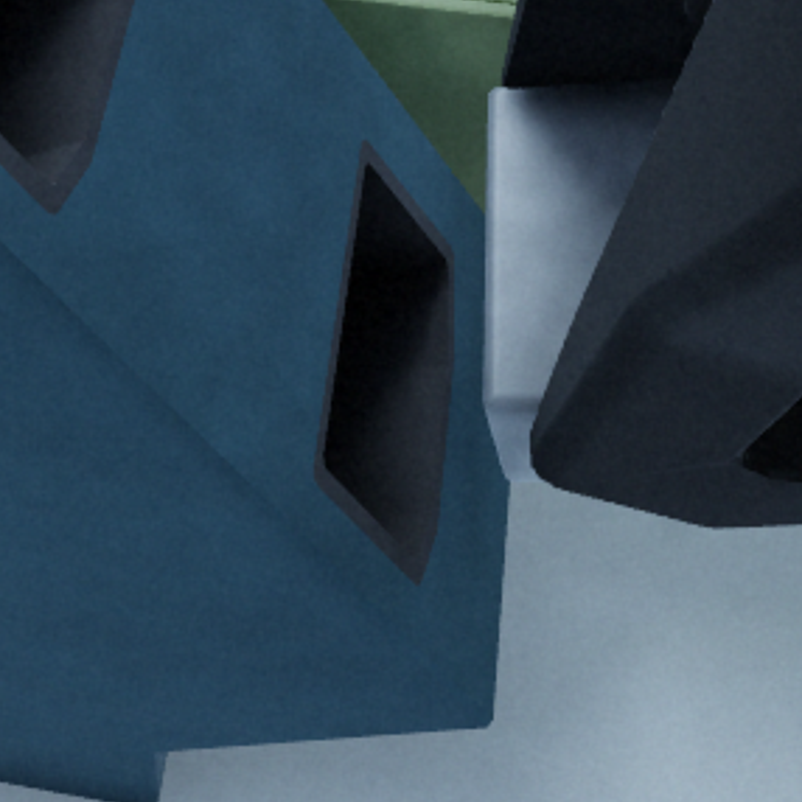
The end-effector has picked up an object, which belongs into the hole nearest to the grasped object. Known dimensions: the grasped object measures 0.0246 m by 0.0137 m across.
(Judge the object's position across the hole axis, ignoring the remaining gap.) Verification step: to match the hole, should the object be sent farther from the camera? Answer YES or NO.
NO
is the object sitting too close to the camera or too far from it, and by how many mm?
too far from the camera, 1 mm
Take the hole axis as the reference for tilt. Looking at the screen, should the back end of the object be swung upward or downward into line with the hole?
upward
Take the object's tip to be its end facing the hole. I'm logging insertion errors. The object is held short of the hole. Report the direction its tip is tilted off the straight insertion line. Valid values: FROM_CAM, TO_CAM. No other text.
TO_CAM
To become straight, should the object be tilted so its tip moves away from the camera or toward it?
It should be tilted so its tip moves away from the camera.
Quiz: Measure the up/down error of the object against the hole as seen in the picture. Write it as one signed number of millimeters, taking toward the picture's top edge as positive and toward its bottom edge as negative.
+4 mm
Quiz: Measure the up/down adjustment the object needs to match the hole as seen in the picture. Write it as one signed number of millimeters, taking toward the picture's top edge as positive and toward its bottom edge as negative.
-4 mm
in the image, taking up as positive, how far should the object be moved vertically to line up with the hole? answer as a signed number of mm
-4 mm
